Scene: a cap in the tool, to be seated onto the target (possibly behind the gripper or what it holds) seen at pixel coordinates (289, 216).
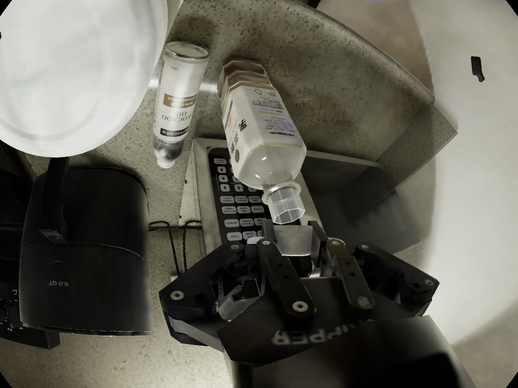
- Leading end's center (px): (291, 225)
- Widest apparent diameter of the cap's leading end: 42 px
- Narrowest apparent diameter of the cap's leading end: 2 px
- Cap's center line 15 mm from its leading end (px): (291, 245)
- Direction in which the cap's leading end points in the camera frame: [0.04, -0.98, 0.18]
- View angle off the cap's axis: 88 degrees
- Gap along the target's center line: 7.6 mm
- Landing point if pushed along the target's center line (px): (288, 217)
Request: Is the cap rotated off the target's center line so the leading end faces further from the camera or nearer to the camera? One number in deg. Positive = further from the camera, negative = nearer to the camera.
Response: -16
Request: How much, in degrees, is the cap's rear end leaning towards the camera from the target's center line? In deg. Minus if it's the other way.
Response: -16
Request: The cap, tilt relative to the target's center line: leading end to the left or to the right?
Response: Right
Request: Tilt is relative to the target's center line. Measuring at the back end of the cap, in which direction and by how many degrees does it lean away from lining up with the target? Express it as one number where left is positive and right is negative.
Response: +20°
